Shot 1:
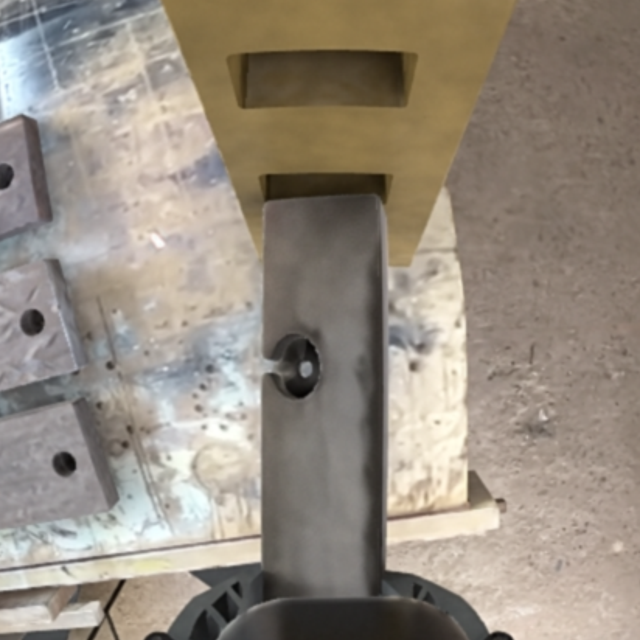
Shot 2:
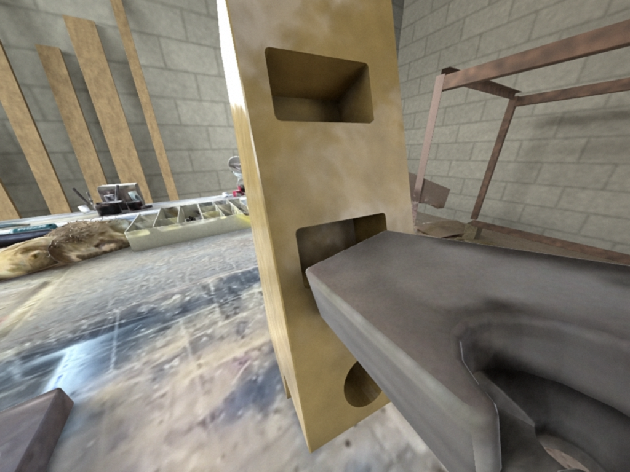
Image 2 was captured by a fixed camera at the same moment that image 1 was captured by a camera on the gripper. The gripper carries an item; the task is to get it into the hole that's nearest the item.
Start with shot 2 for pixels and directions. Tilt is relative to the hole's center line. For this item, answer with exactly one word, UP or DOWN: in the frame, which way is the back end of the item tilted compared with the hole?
DOWN
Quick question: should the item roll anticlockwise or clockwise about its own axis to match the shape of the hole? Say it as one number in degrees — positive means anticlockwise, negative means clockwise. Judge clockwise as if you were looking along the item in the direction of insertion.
-12
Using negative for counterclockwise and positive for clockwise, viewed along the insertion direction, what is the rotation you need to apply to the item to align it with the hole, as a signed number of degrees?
+12°
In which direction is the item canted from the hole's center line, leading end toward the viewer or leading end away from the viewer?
Toward
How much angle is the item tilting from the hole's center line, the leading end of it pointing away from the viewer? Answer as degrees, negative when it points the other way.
-2
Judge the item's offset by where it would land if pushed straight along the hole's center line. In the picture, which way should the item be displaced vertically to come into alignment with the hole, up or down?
Up
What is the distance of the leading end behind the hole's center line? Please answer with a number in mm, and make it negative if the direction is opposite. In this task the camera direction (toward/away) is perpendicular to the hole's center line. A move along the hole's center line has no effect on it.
4.2
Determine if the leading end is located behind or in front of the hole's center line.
Behind
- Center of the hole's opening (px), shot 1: [325, 189]
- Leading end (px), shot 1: [325, 204]
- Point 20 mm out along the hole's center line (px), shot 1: [325, 240]
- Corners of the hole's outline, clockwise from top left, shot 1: [257, 174], [393, 174], [387, 204], [265, 205]
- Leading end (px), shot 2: [352, 270]
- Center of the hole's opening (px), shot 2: [348, 248]
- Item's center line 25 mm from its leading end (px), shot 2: [397, 293]
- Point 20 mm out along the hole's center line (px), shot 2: [380, 254]
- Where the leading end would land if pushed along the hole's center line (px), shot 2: [350, 270]
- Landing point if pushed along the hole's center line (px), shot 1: [325, 201]
